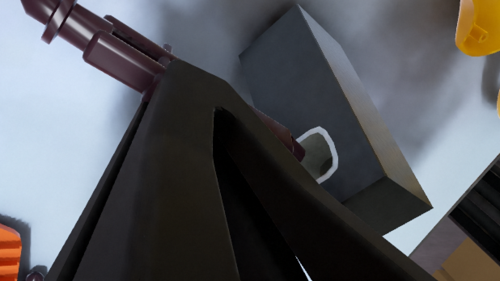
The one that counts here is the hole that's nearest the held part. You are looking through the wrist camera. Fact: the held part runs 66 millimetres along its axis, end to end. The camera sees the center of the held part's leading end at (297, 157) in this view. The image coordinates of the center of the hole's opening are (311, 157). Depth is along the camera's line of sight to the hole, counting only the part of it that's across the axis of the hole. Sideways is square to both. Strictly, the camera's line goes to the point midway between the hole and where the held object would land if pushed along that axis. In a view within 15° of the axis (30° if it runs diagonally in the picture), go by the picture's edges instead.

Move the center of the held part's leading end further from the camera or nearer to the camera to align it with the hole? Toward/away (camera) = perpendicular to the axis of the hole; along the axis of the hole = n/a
further
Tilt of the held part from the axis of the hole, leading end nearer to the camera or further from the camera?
nearer
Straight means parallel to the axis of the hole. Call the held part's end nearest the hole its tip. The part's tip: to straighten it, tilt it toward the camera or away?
Away, by 15°.
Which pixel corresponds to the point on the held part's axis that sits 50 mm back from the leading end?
(107, 43)
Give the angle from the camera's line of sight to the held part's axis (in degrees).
57 degrees
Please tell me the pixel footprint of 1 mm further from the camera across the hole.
3.0
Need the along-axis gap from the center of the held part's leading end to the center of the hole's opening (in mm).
7.3 mm
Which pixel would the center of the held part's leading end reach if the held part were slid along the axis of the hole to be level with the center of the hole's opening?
(314, 166)
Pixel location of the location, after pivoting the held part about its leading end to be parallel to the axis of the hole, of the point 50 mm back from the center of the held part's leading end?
(120, 56)
